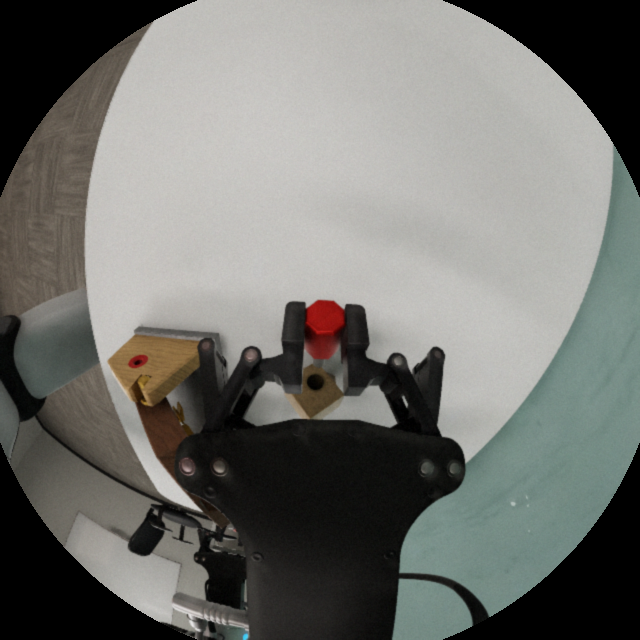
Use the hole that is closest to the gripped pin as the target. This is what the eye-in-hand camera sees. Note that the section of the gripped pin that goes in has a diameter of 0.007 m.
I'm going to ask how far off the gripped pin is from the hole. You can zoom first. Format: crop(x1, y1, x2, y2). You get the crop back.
crop(270, 330, 370, 430)
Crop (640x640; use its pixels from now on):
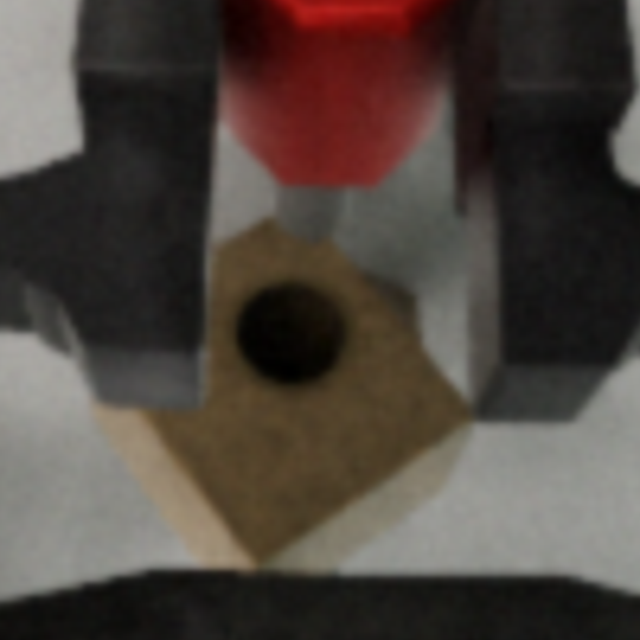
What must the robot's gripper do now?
Swing the gripped pin's back end 9 degrees away from the viewer, pivoting on its leading end. Then slide it straight in.
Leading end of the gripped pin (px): [309, 209]
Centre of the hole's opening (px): [291, 332]
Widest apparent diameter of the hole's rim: 112 px
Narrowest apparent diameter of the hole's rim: 100 px
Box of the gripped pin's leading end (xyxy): [272, 174, 346, 244]
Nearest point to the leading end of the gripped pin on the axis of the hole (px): [310, 210]
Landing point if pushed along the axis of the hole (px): [290, 331]
